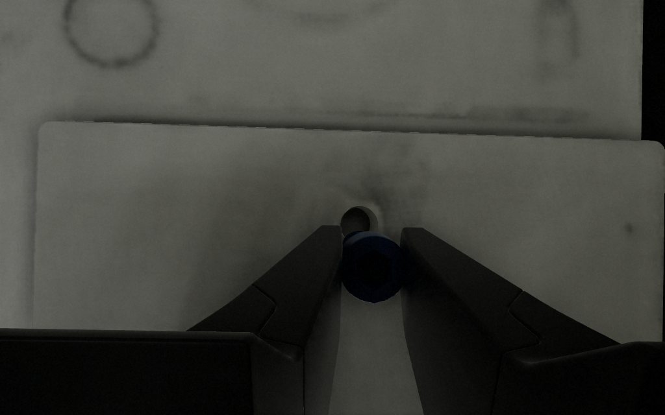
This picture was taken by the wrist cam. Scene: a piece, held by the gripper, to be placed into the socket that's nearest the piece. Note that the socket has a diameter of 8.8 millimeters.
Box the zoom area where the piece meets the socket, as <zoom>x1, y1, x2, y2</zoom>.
<zoom>270, 180, 430, 340</zoom>
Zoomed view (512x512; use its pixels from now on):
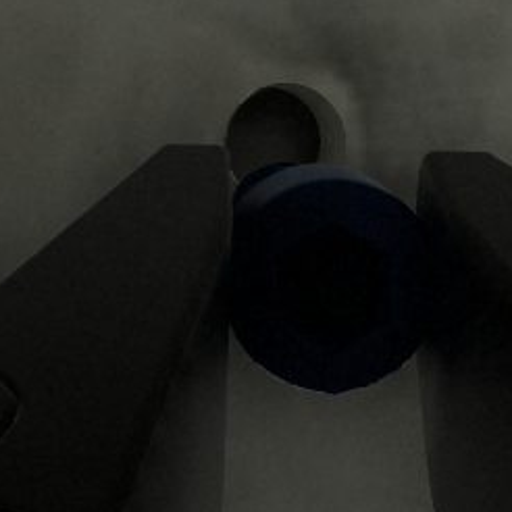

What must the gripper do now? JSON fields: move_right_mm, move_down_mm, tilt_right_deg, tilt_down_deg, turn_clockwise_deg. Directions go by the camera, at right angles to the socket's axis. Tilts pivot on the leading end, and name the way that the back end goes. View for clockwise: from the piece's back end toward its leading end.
{"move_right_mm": 0.5, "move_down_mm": -5.2, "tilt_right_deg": 0, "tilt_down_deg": -5, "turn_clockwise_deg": 0}

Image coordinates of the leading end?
(281, 216)

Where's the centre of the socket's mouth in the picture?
(285, 144)

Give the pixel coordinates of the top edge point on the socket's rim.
(285, 84)

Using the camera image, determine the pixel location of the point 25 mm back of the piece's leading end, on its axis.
(326, 278)

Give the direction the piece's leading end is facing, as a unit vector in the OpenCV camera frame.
[-0.06, -0.07, 1.00]

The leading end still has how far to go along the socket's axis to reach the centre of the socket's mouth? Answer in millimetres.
Can't tell exactly from nearly end-on: about 0 to 4 mm. A side view would help.

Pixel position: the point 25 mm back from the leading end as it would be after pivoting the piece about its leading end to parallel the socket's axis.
(329, 241)

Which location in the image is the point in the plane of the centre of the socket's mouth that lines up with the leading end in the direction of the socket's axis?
(279, 215)
